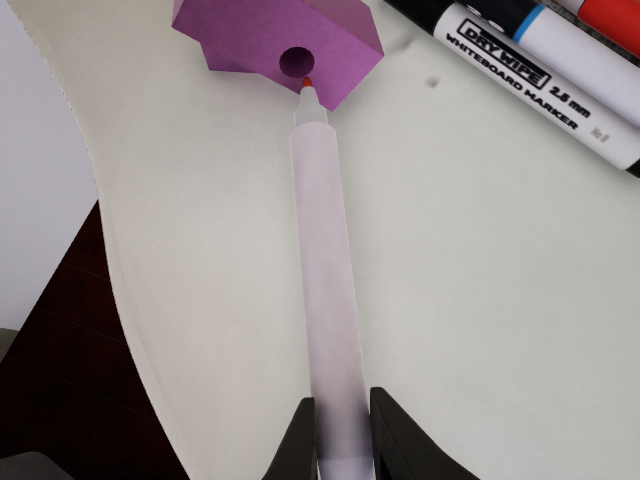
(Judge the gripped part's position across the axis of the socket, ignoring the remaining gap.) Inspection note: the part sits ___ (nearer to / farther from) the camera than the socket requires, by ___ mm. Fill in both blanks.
Farther from, 4.1 mm
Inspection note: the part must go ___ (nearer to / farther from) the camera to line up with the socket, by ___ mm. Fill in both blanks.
Nearer to, 4.1 mm
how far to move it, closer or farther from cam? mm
closer, 4.1 mm
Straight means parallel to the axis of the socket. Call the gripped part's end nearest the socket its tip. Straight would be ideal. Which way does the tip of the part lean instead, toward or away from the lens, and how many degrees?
Toward the lens, 11°
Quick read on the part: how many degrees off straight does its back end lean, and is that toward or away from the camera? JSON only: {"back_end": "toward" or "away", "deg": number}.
{"back_end": "away", "deg": 11}
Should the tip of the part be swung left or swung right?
It should be swung left.
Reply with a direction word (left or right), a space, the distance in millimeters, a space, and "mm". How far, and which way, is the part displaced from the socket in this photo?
right 2.6 mm
